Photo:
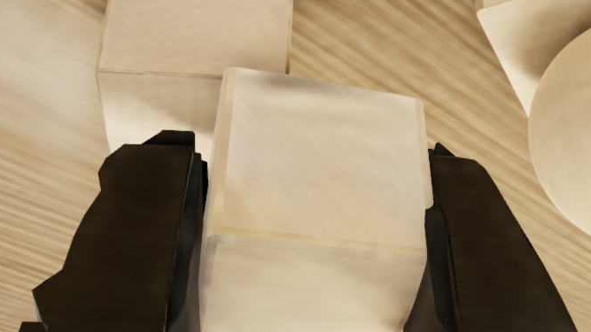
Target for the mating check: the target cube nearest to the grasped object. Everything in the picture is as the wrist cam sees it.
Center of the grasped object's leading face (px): (310, 142)
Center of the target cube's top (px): (194, 126)
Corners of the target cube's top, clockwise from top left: (92, 70), (289, 81), (278, 172), (110, 165)
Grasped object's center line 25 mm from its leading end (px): (308, 278)
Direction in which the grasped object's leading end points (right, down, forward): [-0.01, -0.75, 0.66]
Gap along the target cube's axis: 0.0067 m
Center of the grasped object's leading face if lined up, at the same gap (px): (190, 160)
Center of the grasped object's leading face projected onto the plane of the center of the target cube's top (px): (310, 108)
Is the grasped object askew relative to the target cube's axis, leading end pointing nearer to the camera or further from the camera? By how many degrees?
Further, 7 deg
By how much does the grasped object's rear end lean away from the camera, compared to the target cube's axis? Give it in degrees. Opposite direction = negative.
-7
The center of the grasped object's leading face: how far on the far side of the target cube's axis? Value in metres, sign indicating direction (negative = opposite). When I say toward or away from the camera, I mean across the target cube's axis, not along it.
-0.0073
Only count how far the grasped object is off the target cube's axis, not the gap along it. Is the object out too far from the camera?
No
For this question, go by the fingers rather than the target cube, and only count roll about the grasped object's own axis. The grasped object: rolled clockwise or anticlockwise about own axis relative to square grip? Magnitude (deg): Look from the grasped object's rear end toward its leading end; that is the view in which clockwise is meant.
Clockwise, 9 deg
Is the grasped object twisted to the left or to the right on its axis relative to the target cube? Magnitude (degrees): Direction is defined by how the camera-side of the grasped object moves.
Right, 7 deg
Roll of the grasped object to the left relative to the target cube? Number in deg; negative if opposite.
-7
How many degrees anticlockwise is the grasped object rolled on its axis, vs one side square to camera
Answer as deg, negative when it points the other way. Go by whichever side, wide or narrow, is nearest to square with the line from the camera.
-11
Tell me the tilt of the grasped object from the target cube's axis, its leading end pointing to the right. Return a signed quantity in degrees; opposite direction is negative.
1
